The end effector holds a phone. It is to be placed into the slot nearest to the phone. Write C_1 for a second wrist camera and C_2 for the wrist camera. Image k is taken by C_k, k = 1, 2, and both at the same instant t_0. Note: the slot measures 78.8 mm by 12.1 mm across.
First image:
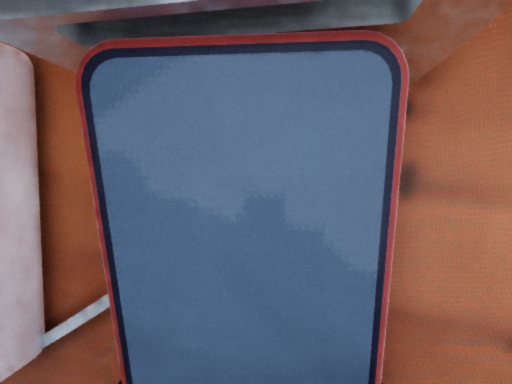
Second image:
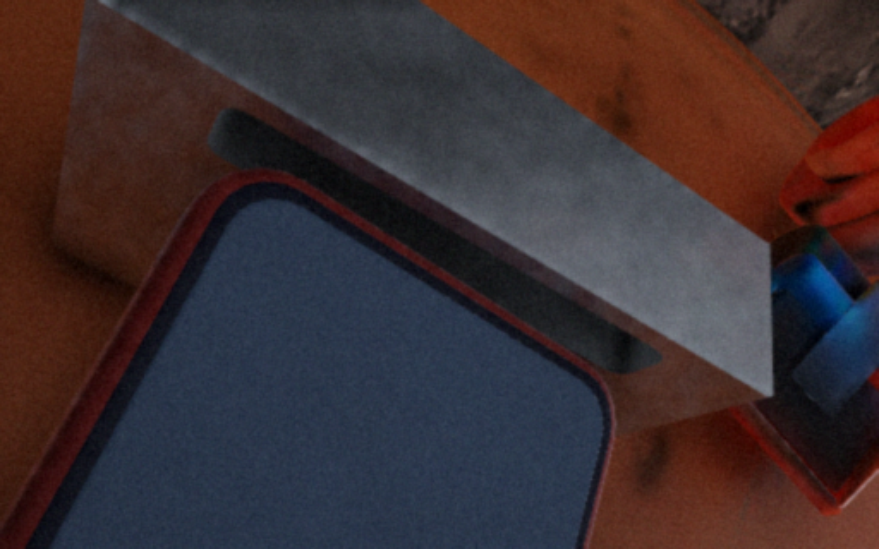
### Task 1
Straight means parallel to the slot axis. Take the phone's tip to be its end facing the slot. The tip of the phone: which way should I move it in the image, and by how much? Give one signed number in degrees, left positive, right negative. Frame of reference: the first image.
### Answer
-1.7°

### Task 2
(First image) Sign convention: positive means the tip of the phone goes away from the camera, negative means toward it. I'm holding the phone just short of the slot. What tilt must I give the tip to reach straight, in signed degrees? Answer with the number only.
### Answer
9.8

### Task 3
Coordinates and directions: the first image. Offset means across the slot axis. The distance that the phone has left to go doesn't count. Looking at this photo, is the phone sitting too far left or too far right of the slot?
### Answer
It's sitting too far right.

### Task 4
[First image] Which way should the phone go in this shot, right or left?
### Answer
It should go left.

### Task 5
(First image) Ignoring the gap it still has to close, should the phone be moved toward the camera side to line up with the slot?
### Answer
Yes

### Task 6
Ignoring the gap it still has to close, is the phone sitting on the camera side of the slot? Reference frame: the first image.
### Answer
No

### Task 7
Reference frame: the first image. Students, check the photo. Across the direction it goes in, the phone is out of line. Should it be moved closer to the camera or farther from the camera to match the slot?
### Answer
Closer
